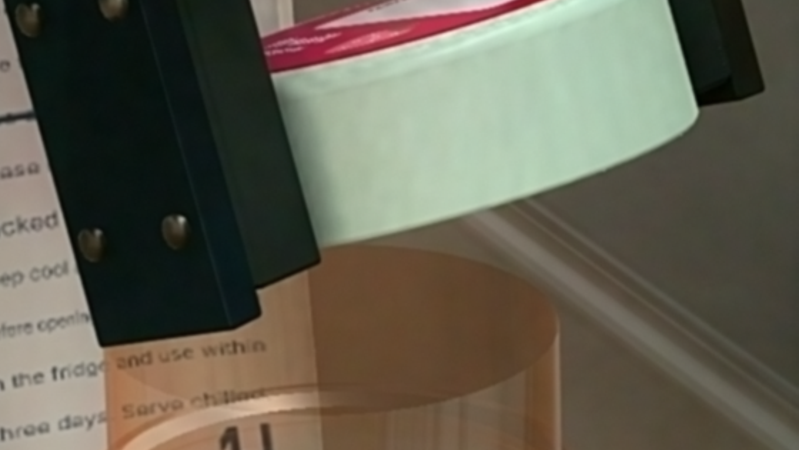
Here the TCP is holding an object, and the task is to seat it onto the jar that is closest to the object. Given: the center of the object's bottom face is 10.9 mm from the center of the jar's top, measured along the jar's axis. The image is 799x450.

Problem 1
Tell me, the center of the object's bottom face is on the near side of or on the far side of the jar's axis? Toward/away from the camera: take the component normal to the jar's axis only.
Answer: far side
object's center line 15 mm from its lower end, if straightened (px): (437, 49)
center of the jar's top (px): (330, 325)
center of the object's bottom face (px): (442, 183)
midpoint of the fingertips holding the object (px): (460, 275)

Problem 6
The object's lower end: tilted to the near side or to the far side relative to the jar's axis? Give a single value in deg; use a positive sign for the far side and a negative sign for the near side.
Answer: -13

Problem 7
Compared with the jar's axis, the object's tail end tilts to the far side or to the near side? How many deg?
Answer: far side, 13°
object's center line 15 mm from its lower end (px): (405, 46)
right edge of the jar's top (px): (561, 316)

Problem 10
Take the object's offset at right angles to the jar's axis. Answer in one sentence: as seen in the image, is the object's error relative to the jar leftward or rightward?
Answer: Its error is rightward.

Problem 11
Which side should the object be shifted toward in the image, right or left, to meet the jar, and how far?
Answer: Left, 12.2 mm
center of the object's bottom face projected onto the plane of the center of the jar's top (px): (445, 280)

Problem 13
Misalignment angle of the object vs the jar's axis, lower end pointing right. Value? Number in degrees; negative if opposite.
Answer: 13
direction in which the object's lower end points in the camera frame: [0.26, 0.96, 0.12]
